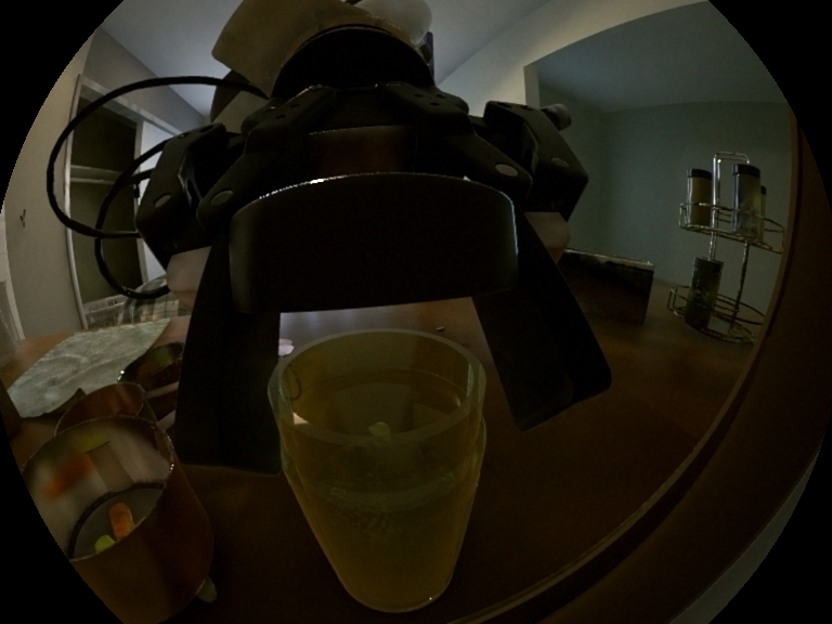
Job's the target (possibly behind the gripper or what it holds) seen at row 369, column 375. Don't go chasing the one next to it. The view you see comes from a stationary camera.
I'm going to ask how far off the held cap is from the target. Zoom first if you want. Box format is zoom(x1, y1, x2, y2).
zoom(140, 140, 600, 600)
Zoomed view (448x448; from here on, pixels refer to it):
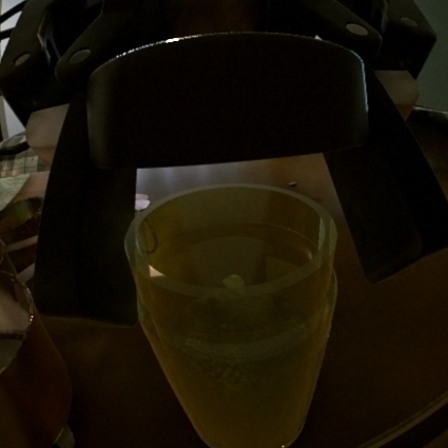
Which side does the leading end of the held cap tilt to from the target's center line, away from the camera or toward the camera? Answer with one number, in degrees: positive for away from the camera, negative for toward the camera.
-12
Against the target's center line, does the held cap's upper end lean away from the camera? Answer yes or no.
Yes
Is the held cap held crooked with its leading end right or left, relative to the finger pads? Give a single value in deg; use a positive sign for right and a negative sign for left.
-2
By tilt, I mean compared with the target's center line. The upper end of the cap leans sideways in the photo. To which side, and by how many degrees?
Left, 3°
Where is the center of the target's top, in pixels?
[229, 223]
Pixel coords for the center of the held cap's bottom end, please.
[230, 148]
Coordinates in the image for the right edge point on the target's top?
[331, 215]
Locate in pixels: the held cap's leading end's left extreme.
[105, 160]
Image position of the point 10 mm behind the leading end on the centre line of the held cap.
[225, 88]
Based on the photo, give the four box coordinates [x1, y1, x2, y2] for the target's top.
[124, 183, 337, 296]
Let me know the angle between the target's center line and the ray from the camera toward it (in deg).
60 deg
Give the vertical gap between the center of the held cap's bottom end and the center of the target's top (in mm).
14.0 mm
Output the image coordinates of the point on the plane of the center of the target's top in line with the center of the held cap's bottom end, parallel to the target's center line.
[233, 222]
